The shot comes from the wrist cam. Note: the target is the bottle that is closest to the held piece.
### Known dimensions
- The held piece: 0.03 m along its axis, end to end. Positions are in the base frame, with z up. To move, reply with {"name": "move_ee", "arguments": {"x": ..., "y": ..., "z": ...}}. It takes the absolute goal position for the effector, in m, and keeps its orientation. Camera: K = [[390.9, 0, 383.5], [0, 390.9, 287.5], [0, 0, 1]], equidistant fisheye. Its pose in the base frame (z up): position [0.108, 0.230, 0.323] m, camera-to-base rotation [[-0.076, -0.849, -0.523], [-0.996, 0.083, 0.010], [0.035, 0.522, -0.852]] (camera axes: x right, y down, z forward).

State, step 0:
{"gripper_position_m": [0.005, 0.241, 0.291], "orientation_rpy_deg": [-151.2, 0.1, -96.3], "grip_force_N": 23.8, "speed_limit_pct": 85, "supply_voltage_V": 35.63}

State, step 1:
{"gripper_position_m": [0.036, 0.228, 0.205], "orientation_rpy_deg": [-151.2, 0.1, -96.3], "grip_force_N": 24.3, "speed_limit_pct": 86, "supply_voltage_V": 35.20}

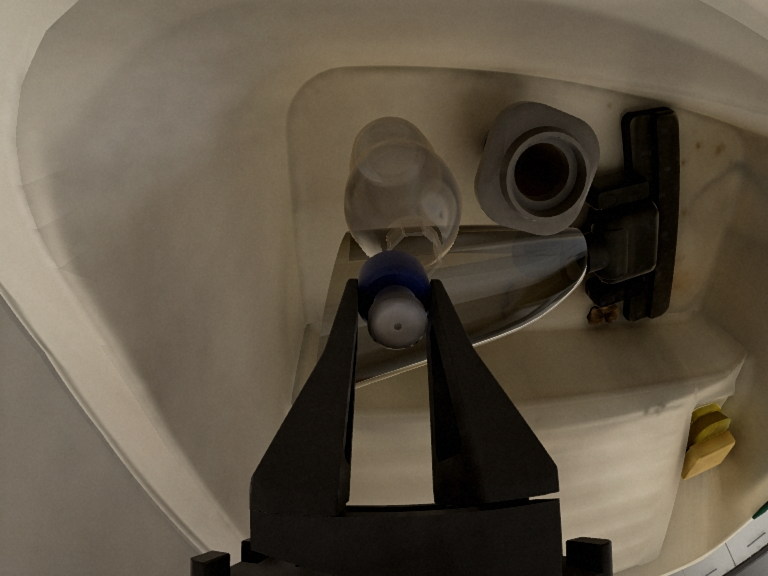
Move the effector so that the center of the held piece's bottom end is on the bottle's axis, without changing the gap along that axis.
{"name": "move_ee", "arguments": {"x": 0.045, "y": 0.219, "z": 0.205}}
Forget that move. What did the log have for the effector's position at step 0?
[0.005, 0.241, 0.291]
